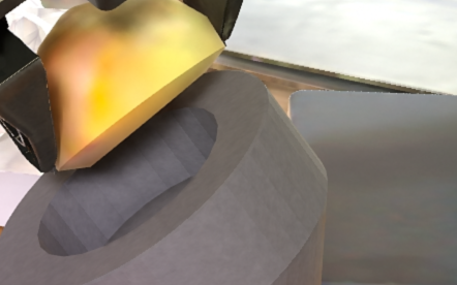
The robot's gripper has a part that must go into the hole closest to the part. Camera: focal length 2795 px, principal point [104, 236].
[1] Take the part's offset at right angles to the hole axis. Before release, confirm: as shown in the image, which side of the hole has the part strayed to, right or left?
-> Right
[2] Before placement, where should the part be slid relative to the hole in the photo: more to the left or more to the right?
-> It should be slid more to the left.
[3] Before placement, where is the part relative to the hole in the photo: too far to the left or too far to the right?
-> It's too far to the right.
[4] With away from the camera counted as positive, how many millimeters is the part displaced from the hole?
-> 1.7 mm
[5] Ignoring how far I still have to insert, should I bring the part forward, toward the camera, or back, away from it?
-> I should bring it forward.
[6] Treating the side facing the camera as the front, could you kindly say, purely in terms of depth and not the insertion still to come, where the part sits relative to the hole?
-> Behind it
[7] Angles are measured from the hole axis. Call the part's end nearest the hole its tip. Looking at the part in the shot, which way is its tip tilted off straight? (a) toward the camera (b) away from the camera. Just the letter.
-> a
